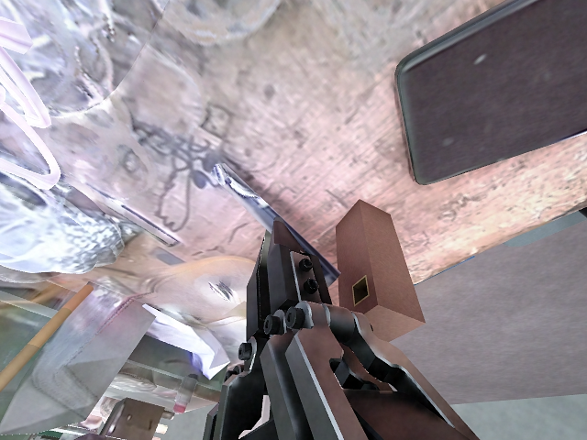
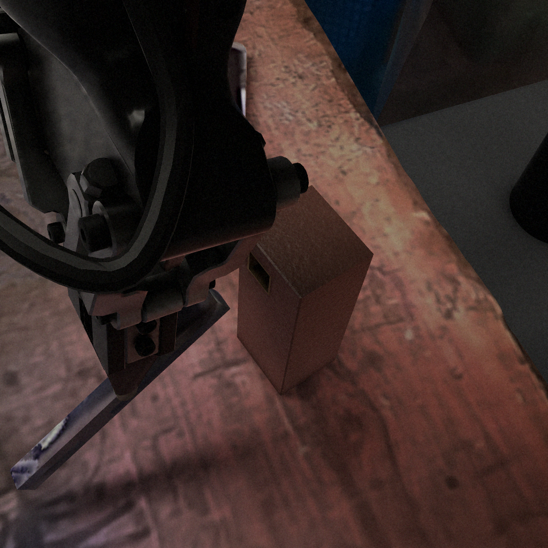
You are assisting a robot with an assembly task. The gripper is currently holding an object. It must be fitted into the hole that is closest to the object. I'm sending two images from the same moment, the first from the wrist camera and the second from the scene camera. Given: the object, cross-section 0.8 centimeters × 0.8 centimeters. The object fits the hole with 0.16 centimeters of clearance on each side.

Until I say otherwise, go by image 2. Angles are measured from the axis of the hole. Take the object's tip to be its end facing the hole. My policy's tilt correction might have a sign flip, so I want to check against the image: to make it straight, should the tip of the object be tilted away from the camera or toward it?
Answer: The tip should be tilted away from the camera.
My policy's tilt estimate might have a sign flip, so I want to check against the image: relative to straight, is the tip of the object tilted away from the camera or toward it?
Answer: The tip is tilted toward the camera.
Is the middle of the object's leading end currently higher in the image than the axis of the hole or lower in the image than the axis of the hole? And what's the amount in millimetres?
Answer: 0.2 mm lower
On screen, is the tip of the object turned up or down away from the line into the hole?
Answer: up
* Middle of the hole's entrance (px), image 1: [360, 290]
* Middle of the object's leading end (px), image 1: [334, 280]
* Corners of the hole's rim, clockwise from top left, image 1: [353, 286], [365, 276], [368, 294], [354, 304]
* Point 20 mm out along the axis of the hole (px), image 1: [328, 278]
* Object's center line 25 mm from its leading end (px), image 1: [300, 248]
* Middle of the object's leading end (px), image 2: [218, 296]
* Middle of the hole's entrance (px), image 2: [258, 272]
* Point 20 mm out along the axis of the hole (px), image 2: [207, 302]
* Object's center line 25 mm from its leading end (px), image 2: [163, 347]
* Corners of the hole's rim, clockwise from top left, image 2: [249, 251], [269, 276], [267, 293], [248, 268]
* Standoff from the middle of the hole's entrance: 16.2 mm
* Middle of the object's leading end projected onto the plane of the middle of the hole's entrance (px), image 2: [259, 272]
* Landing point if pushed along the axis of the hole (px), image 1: [359, 290]
